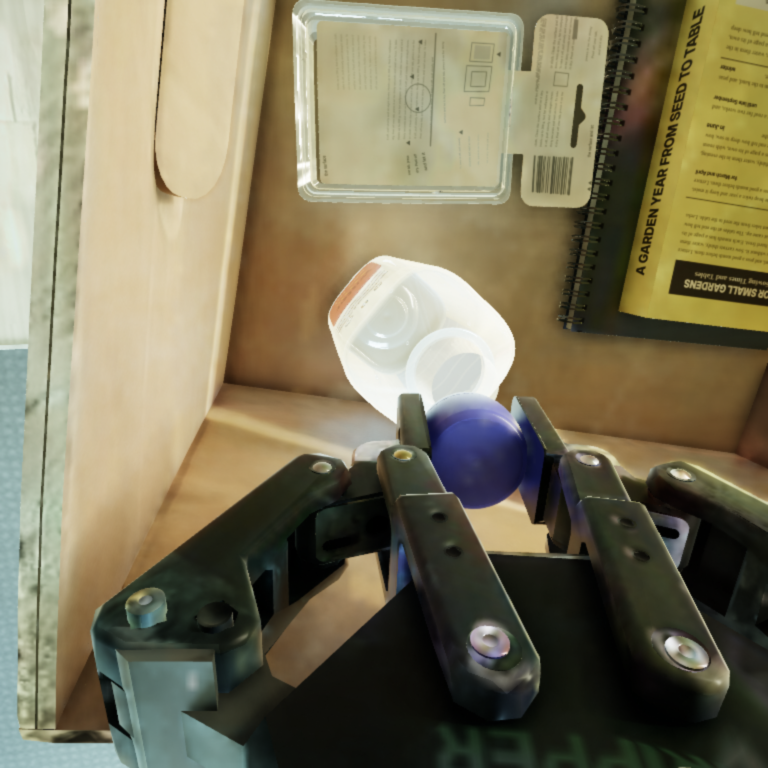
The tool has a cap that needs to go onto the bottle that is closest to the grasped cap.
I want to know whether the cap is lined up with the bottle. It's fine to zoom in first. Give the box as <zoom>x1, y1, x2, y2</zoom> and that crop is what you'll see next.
<zoom>350, 310, 570, 530</zoom>
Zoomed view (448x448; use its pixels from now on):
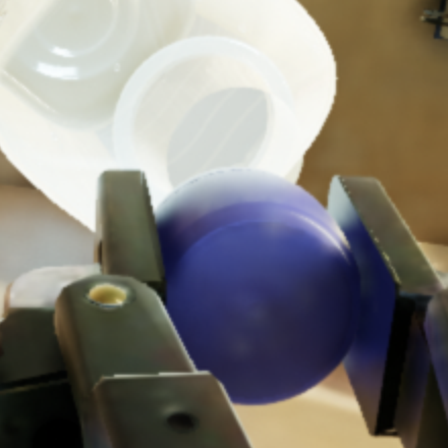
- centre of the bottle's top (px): (236, 156)
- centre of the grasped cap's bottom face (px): (233, 258)
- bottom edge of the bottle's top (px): (233, 224)
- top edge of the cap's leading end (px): (236, 164)
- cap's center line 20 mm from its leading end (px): (255, 305)
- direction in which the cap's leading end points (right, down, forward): [0.00, -0.22, 0.98]
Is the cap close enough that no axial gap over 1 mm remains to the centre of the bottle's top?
no
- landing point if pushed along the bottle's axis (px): (207, 227)
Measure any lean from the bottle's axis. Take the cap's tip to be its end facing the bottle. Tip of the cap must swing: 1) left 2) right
1
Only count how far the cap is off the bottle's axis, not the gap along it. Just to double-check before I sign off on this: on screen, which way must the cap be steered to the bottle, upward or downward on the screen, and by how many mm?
Upward, 11.7 mm
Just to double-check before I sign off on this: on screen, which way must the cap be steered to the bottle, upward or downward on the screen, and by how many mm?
Upward, 11.7 mm
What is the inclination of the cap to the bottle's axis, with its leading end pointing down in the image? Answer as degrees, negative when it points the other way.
3
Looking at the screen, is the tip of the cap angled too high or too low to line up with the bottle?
Too low
